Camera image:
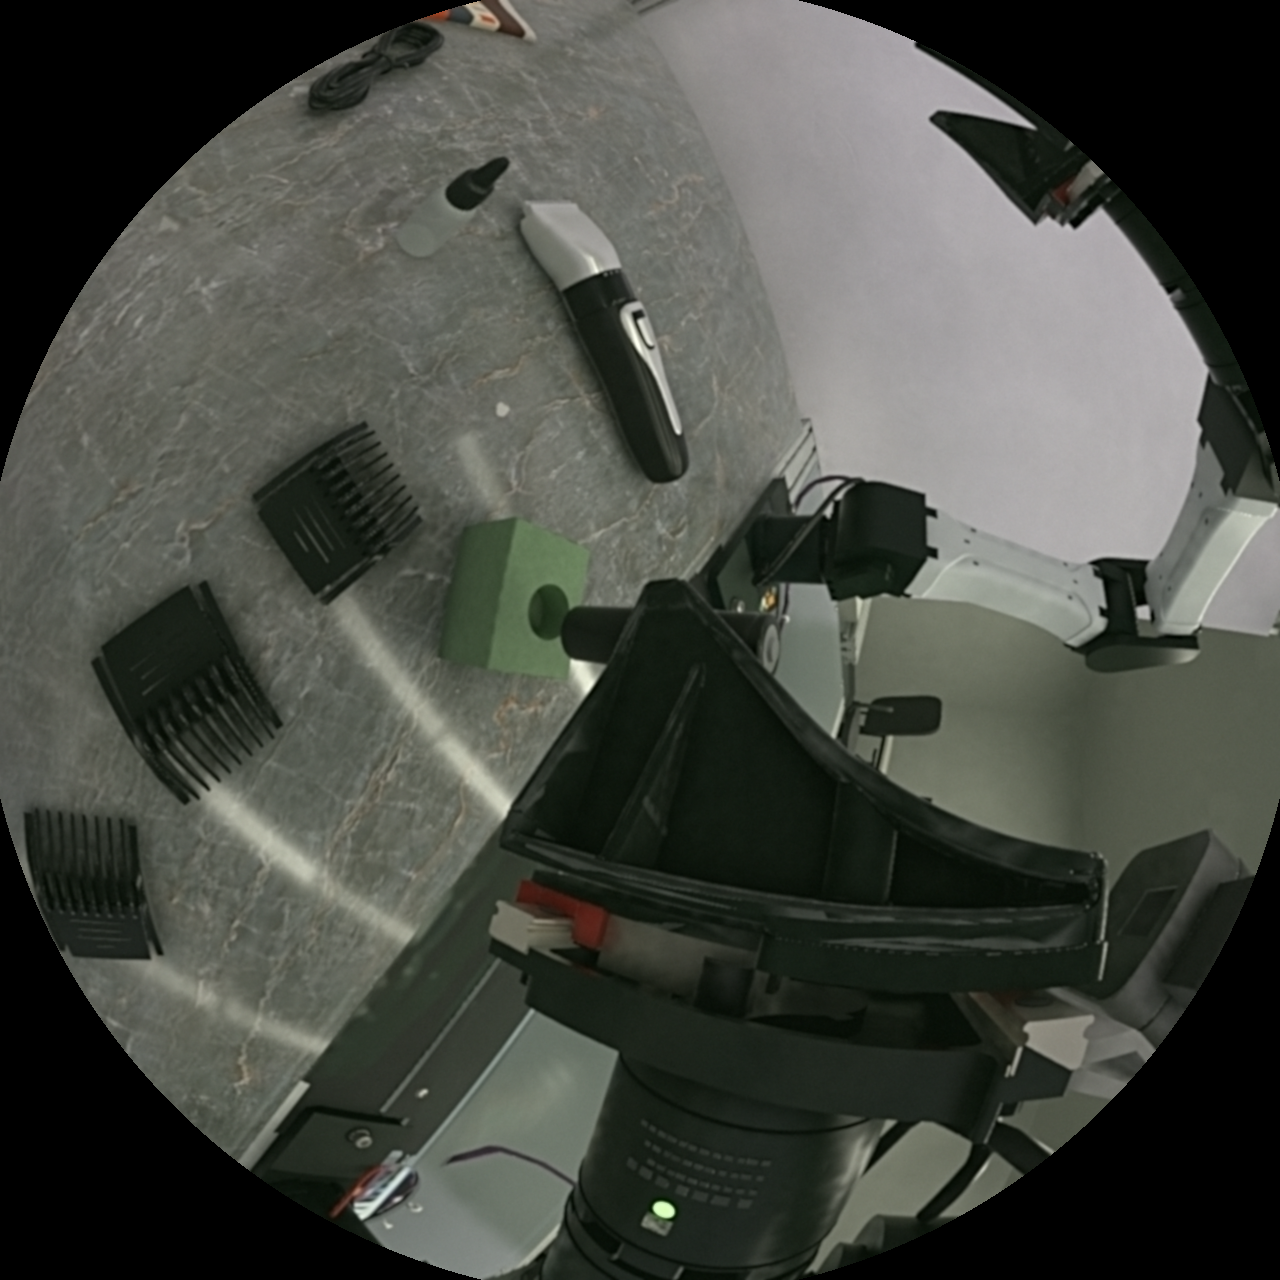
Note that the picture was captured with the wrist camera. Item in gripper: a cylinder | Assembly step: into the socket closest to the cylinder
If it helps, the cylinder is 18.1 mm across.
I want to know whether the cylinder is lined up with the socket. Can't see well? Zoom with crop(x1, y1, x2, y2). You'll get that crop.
crop(450, 540, 660, 750)
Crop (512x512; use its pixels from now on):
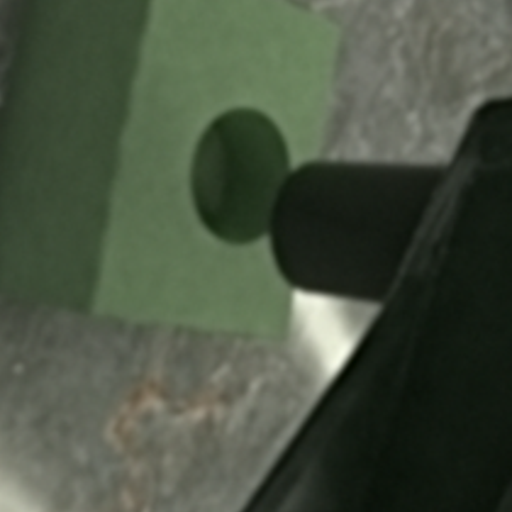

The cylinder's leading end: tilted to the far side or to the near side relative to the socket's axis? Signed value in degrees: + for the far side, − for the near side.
-1

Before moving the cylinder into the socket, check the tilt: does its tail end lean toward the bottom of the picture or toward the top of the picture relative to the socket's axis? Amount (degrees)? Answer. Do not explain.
up, 1°

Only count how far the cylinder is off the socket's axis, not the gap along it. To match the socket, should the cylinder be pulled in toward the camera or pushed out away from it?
Pushed out

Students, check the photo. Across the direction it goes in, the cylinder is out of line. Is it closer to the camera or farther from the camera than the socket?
Closer
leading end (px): (312, 226)
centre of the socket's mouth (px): (242, 176)
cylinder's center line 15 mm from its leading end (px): (400, 234)
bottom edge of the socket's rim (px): (237, 245)
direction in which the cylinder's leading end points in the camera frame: [-0.82, -0.07, 0.56]

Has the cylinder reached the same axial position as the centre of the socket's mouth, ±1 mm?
no
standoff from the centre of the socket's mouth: 0.0209 m
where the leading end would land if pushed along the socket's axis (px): (209, 216)
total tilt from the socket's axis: 1°
